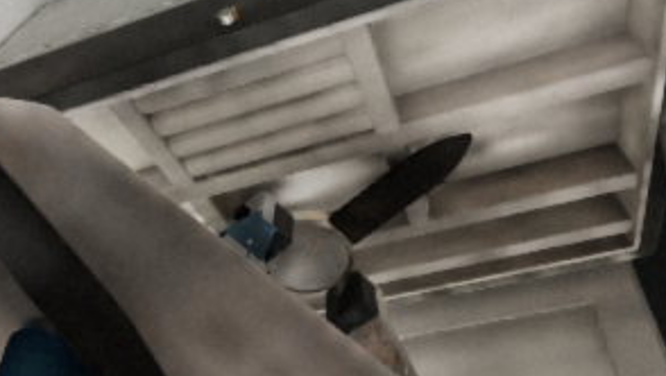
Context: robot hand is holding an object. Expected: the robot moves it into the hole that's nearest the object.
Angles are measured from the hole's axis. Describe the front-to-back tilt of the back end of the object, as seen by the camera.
Leaning toward the camera
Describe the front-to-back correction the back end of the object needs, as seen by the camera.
Leaning away from the camera
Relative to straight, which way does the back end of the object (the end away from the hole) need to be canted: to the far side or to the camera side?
Far side
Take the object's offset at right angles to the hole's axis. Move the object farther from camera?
No
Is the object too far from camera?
Yes
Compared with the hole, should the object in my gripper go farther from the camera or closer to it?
It should go closer to the camera.
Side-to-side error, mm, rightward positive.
-2.1 mm
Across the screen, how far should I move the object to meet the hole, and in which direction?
2.1 mm to the right
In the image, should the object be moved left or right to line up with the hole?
Right
